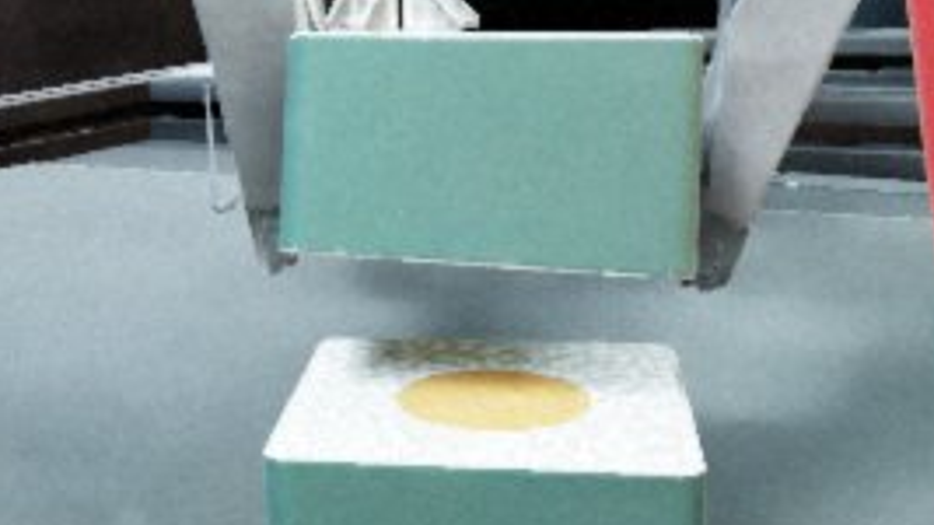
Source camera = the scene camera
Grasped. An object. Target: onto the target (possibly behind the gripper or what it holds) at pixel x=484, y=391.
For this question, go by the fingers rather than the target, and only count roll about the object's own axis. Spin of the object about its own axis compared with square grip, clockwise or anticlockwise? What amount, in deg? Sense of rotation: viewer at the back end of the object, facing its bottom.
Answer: 0 deg

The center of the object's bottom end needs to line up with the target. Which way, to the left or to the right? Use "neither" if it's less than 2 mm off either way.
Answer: neither

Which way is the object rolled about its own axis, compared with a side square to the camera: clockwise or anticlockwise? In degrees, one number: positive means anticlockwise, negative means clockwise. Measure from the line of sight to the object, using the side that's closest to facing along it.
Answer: -1

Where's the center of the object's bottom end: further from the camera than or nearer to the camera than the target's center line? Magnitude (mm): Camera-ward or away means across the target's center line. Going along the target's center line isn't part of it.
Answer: 12 mm further

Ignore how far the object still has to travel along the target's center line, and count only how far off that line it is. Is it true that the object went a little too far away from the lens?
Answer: Yes

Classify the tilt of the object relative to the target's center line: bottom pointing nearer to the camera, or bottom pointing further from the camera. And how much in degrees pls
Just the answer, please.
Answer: 11 deg nearer

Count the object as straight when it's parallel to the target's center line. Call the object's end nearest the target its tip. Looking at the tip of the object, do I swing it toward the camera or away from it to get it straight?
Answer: Away

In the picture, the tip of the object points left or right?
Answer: left

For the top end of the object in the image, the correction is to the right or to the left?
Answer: left

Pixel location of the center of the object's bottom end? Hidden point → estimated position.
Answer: (483, 260)

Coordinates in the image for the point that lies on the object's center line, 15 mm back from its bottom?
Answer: (491, 113)

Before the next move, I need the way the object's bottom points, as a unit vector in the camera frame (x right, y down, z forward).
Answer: [-0.06, 1.00, -0.02]

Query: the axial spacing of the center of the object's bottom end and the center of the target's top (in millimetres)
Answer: 10

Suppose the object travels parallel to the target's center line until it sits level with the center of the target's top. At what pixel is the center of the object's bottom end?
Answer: (485, 354)

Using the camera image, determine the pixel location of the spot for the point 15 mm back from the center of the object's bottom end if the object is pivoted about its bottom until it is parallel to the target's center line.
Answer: (479, 114)
